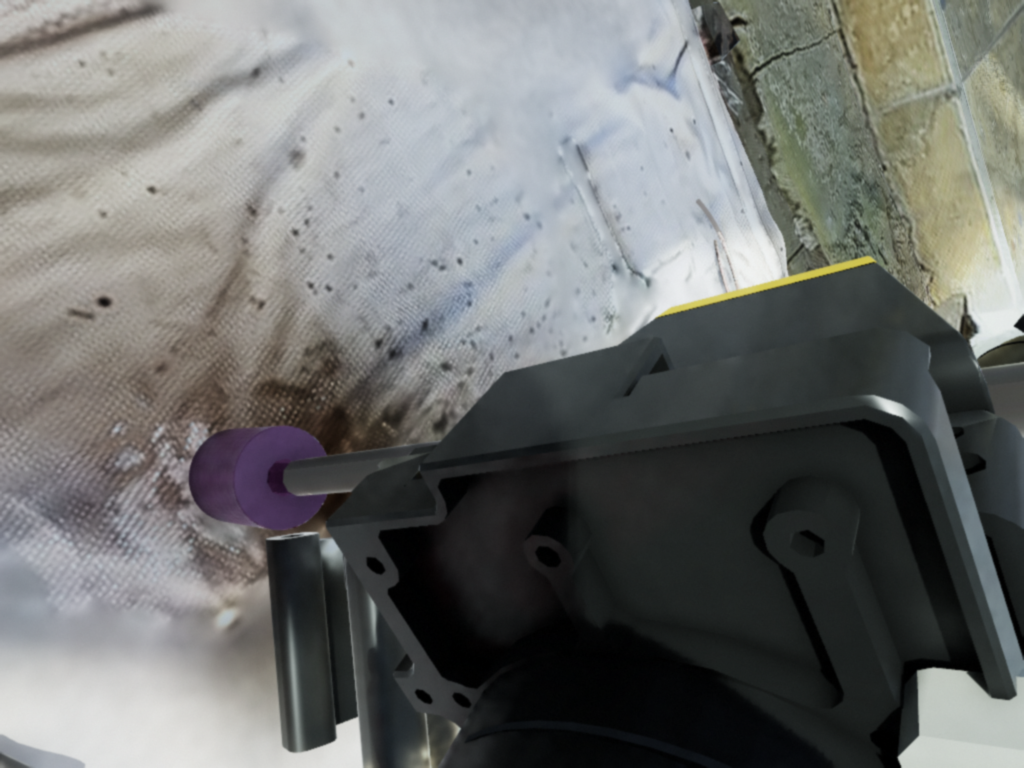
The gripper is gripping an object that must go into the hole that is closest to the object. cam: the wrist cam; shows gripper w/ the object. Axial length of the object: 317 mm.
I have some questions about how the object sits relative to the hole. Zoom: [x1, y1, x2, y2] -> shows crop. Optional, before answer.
[210, 420, 350, 560]
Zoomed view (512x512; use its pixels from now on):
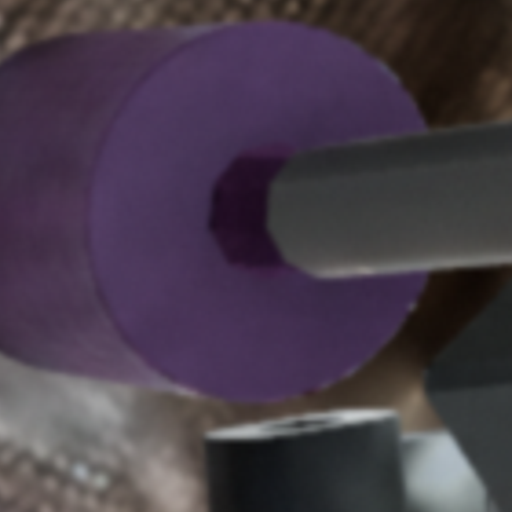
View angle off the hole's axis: 25.6 degrees

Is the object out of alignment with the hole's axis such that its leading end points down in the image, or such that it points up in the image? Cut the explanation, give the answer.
Down

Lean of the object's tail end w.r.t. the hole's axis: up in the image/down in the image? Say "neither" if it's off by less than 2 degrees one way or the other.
Up
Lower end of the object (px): [314, 210]
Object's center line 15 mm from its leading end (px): [411, 202]

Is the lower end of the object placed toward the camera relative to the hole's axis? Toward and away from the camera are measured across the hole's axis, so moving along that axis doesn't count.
Yes

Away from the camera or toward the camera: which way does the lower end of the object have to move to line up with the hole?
Away

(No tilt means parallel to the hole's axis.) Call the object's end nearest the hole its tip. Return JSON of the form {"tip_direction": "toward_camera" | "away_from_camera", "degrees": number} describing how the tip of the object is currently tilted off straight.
{"tip_direction": "toward_camera", "degrees": 6.2}

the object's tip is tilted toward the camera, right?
yes
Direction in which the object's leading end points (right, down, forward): [-0.74, 0.13, 0.65]
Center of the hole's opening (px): [272, 210]
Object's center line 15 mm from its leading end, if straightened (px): [394, 214]
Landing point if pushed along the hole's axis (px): [244, 207]
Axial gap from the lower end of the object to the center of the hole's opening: 14.3 mm
